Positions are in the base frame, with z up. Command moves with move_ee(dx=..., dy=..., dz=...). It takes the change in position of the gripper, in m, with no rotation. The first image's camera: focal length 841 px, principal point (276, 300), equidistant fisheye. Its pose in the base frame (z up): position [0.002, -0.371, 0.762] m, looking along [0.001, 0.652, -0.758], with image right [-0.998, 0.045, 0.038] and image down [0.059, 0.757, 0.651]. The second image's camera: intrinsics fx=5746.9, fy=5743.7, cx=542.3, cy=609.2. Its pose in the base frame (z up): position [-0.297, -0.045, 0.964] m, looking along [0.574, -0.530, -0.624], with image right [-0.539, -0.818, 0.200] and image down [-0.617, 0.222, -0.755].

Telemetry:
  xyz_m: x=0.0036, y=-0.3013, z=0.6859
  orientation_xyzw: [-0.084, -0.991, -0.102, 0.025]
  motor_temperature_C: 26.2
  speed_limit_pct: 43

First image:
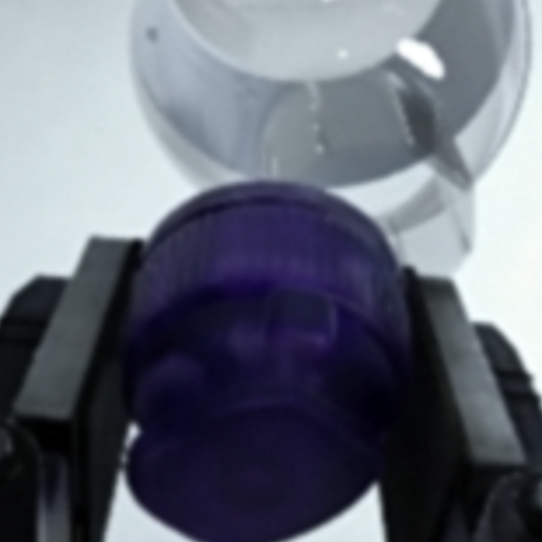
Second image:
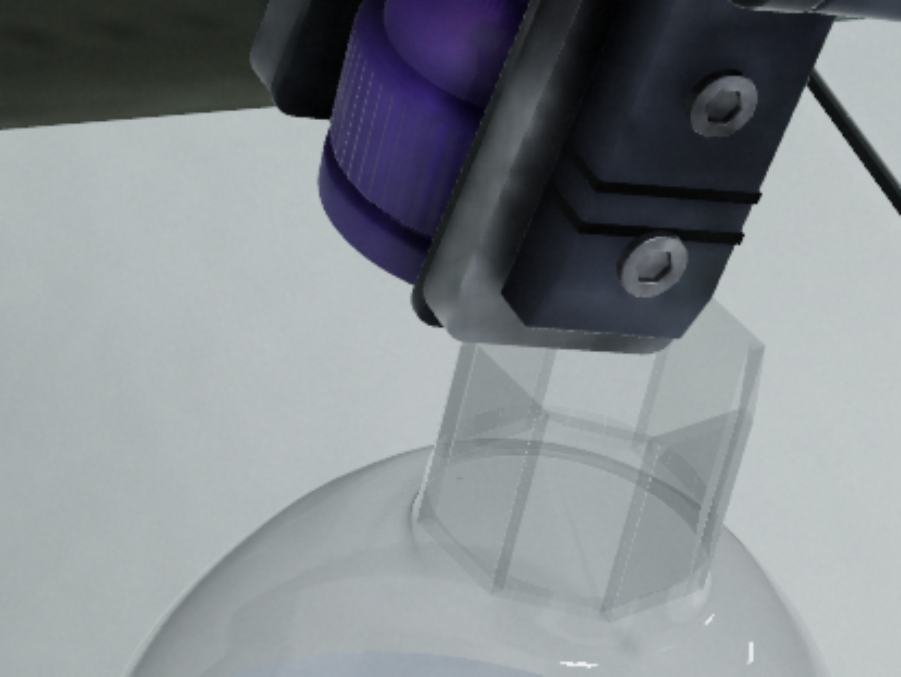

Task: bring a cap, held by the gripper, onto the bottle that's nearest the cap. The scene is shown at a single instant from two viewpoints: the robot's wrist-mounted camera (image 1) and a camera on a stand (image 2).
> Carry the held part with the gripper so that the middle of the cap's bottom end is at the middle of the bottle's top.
move_ee(dx=-0.0130, dy=-0.0040, dz=-0.0054)
